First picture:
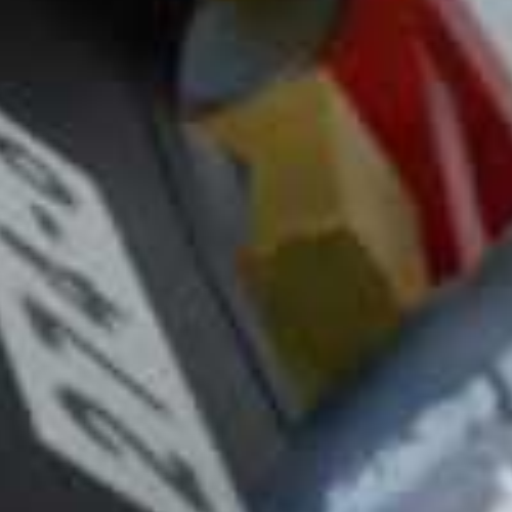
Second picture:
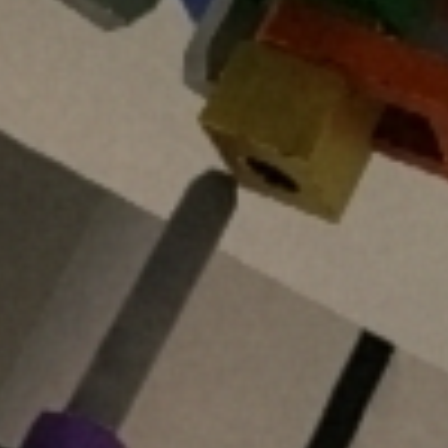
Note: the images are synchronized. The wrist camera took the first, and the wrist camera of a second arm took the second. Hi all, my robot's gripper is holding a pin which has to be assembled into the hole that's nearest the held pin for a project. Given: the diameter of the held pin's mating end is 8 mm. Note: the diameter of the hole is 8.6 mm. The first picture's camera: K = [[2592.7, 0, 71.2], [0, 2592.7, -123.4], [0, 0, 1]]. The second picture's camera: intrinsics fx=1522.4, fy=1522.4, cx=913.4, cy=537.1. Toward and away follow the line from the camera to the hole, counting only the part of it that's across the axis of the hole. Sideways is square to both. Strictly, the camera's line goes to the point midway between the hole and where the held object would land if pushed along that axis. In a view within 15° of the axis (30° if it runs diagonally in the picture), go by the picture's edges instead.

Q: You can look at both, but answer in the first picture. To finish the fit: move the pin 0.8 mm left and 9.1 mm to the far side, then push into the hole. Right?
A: No. Tilt the pin's tail end 12° right and 11° to the near side, pivoting on its leading end. Then make that move, and guide it straight in.
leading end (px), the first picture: (230, 234)
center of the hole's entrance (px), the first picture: (194, 201)
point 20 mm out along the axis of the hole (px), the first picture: (59, 17)
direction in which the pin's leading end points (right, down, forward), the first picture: [0.71, 0.64, 0.29]
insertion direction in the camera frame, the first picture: [0.51, 0.72, 0.46]
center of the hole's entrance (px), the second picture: (269, 174)
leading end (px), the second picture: (222, 177)
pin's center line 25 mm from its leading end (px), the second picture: (159, 294)
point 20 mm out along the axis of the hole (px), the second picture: (216, 280)
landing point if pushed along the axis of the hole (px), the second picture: (228, 167)
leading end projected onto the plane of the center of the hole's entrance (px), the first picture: (244, 253)
